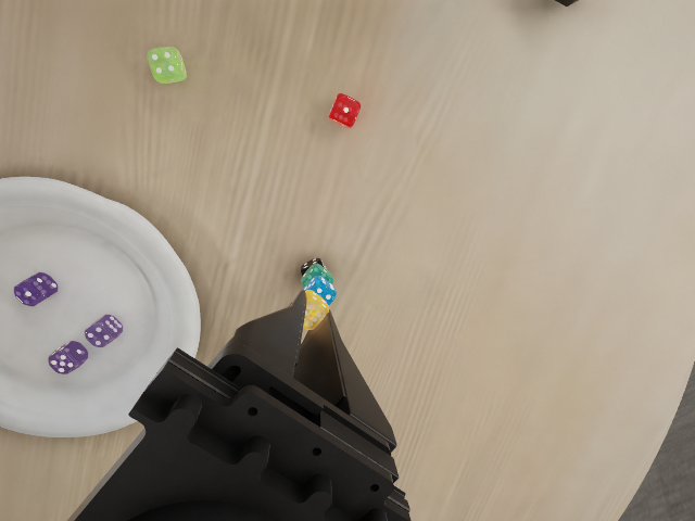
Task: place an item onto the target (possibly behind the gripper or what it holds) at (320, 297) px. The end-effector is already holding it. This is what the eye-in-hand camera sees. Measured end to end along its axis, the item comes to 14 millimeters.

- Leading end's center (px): [309, 304]
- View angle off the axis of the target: 22°
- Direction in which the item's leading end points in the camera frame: [-0.09, -0.27, 0.96]
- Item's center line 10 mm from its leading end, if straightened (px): [310, 312]
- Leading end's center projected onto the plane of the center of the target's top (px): [309, 298]
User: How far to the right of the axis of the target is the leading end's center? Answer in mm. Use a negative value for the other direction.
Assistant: -6
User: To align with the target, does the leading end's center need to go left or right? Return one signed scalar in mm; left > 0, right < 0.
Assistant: -6
